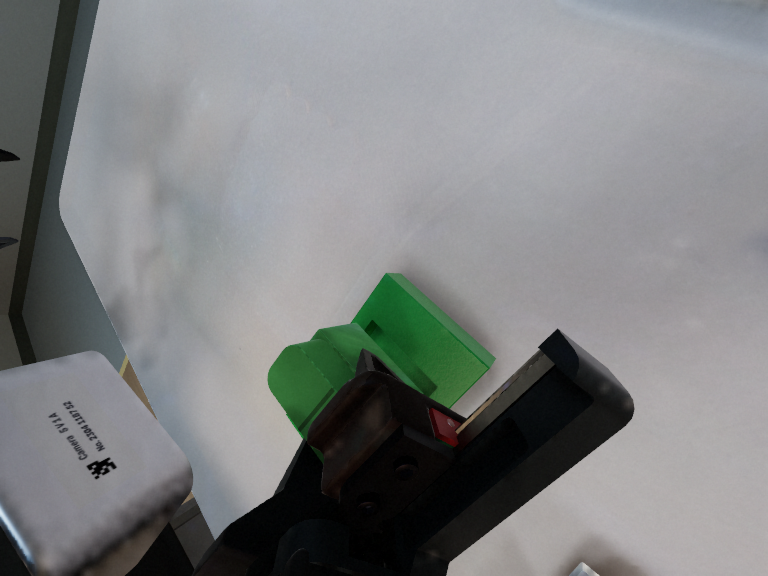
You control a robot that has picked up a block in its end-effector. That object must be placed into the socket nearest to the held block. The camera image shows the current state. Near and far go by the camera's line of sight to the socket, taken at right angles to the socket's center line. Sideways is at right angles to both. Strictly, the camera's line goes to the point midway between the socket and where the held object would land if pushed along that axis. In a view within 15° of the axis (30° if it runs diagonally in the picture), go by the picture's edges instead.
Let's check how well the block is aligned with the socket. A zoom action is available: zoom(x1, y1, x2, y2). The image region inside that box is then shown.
zoom(240, 210, 520, 490)
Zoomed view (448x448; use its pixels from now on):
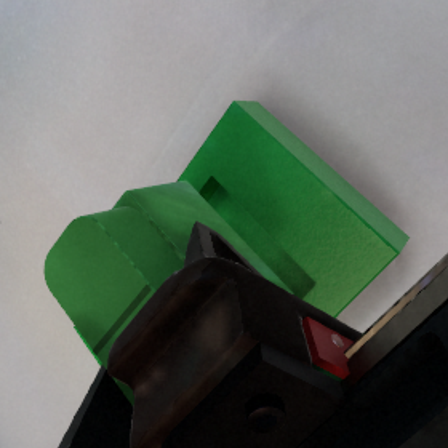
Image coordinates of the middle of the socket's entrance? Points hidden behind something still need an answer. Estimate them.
[239, 251]
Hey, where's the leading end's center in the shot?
[215, 265]
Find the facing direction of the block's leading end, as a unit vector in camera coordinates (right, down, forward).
[0.41, 0.02, 0.91]
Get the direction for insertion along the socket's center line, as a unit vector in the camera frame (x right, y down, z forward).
[0.49, -0.02, 0.87]
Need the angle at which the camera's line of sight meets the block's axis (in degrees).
30 degrees
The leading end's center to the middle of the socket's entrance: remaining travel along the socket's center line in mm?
25.7 mm
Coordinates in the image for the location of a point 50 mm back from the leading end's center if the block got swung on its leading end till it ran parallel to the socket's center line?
[124, 316]
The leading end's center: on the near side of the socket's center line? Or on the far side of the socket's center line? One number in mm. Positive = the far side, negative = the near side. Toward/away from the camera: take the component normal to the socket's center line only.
-4.0
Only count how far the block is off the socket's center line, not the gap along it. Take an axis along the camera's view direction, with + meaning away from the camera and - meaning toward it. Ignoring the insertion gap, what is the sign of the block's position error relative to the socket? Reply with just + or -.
-
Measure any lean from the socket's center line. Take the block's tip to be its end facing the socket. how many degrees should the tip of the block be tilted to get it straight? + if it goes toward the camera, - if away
+6°
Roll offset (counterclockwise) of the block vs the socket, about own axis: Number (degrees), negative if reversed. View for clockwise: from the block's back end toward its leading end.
-1
